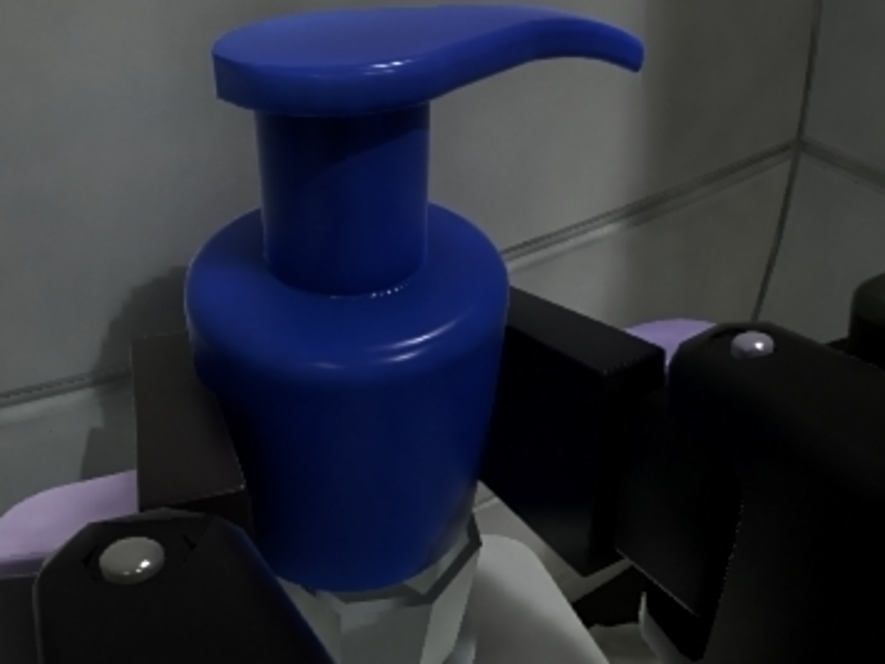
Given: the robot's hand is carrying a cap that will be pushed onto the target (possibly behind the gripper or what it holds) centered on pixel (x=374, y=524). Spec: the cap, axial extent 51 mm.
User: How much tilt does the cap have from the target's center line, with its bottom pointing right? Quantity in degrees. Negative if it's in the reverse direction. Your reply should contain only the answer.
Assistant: -1
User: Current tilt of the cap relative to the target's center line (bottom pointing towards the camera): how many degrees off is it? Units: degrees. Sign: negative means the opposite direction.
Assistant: 0
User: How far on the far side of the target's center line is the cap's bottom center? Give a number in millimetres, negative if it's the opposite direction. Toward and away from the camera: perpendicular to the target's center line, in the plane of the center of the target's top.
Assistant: 3.9
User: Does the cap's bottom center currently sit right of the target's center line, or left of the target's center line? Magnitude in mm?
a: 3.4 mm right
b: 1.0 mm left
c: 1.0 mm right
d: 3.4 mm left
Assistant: d
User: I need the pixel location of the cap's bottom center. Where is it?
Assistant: [345, 483]
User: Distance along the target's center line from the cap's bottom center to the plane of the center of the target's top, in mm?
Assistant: 3.0 mm
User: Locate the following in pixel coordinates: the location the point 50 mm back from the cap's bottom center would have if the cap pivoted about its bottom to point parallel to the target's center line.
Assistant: [325, 48]
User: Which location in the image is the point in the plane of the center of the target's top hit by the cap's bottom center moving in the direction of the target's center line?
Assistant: [345, 498]
